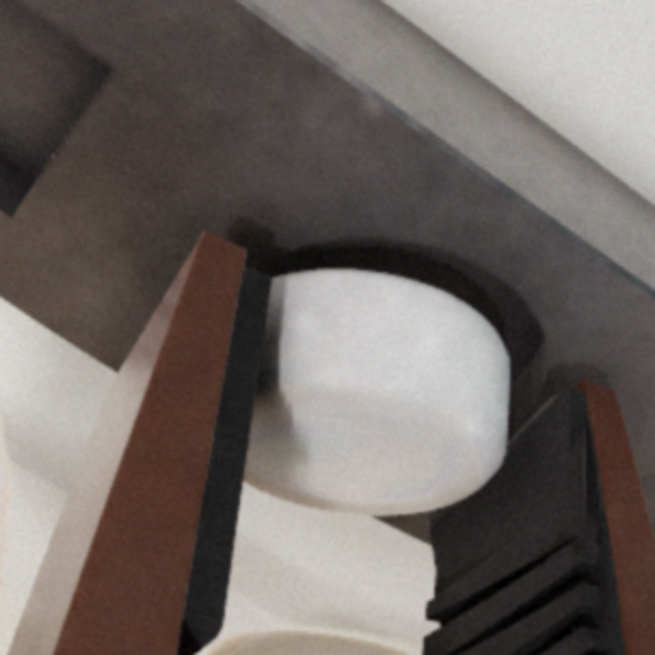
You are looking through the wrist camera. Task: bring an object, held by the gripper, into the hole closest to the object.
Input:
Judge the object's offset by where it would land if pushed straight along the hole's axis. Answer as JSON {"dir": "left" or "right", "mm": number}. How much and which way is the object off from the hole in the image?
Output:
{"dir": "left", "mm": 2.5}

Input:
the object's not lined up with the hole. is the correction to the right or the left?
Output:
to the right

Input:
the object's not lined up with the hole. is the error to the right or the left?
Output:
to the left

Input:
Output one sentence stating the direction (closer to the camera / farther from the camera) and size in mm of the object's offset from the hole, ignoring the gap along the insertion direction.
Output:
The object is 4.3 mm closer to the camera.

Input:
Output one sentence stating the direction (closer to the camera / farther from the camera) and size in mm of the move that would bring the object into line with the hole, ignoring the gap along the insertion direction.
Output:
Move it 4.3 mm farther from the camera.

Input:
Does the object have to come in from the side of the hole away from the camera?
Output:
No

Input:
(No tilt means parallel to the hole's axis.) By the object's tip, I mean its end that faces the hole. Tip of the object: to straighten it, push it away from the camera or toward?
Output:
Away

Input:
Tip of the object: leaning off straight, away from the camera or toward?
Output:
Toward

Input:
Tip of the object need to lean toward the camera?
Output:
No

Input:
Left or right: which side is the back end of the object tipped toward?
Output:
Right
